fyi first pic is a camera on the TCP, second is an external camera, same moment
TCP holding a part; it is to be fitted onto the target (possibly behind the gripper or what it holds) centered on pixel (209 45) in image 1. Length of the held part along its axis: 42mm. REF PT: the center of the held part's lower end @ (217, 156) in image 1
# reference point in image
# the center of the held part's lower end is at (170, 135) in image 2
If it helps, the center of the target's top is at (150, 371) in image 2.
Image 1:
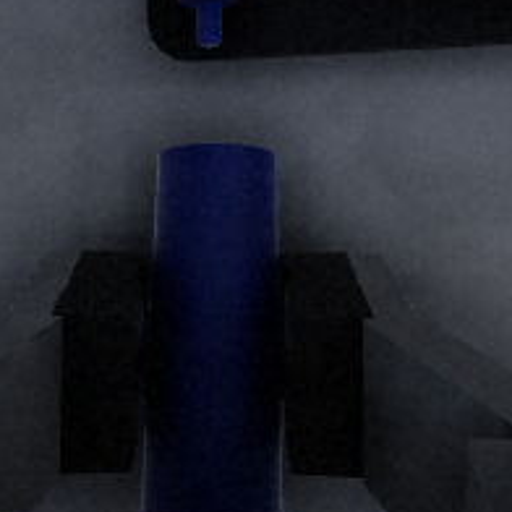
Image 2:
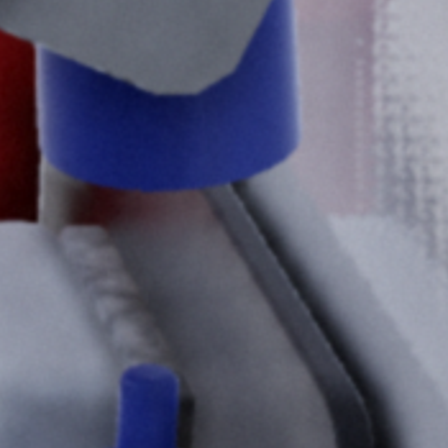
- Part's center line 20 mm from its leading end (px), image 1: (214, 306)
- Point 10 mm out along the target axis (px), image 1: (212, 104)
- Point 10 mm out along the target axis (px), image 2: (158, 242)
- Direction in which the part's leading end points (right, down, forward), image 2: [0.03, 0.93, 0.37]
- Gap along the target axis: 18.1 mm
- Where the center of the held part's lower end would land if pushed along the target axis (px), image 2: (155, 369)
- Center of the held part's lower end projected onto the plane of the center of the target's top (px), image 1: (211, 45)
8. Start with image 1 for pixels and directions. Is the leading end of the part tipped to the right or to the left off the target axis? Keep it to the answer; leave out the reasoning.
Right
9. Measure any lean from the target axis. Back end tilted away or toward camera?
toward
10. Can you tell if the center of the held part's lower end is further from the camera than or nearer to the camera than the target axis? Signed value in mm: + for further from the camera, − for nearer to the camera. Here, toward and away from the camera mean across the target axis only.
0.5
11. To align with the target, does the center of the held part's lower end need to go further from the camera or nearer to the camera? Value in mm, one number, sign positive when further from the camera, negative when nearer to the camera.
-0.5
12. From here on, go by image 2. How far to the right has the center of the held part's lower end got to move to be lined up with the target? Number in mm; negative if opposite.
-0.4
